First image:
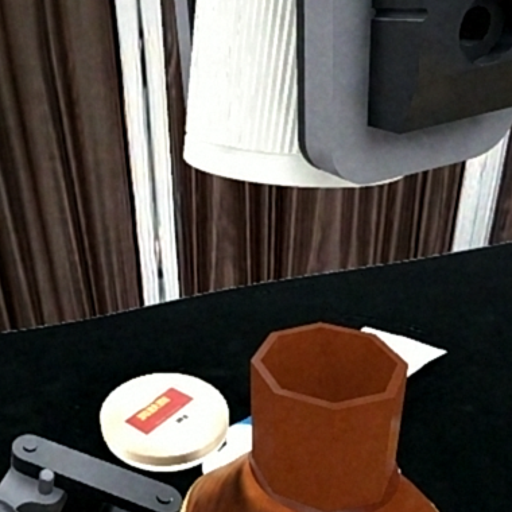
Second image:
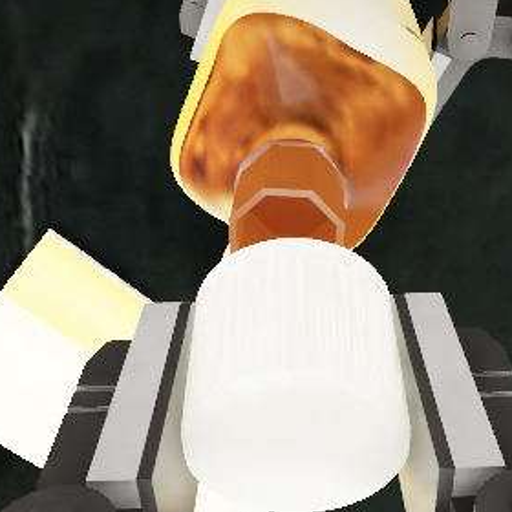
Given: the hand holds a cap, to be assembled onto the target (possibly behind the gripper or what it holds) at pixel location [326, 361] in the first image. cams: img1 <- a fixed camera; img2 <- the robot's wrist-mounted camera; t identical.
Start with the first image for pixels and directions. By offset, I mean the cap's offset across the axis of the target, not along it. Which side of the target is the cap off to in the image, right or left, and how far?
Left, 6.2 mm

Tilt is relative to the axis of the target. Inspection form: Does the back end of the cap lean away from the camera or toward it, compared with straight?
The back end leans 7.7° away from the camera.

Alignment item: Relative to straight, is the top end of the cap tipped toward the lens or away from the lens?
The top end is tipped 7.7° away from the lens.

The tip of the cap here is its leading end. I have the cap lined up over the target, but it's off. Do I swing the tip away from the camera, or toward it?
Away from the camera.

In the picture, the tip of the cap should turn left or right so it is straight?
right

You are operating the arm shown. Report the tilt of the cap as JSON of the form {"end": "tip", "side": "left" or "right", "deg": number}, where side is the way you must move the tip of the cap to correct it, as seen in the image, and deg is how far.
{"end": "tip", "side": "right", "deg": 6.6}
